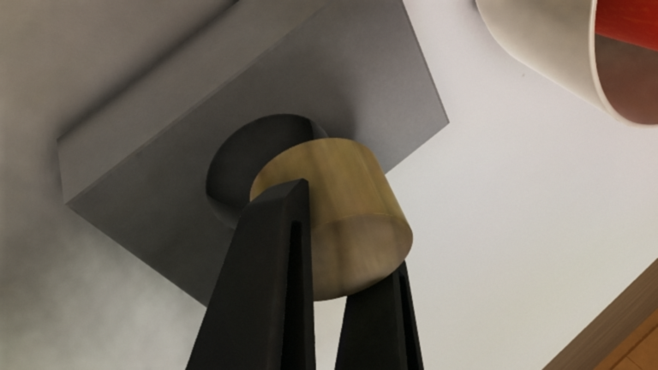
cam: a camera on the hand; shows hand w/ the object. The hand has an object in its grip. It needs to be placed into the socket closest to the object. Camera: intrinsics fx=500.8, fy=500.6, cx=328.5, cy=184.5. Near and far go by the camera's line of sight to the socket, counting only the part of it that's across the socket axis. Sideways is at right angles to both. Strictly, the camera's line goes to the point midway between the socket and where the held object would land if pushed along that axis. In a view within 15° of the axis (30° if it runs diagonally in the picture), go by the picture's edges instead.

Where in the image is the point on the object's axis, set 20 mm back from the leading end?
(341, 256)
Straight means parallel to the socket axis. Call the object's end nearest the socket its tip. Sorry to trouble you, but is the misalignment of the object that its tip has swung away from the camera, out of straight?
No
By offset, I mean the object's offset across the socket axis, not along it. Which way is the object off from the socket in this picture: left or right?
right
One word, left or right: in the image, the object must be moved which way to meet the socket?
left
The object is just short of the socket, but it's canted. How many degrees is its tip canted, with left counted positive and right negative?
-15°
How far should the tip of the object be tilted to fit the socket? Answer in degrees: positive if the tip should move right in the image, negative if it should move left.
-15°
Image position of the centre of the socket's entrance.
(273, 177)
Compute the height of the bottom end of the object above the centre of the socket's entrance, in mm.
12 mm
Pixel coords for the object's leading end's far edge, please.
(340, 216)
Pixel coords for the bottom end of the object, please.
(315, 186)
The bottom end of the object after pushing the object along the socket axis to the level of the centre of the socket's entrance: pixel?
(295, 162)
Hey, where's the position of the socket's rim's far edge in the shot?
(305, 215)
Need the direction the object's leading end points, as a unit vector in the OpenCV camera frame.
[-0.28, -0.73, 0.62]
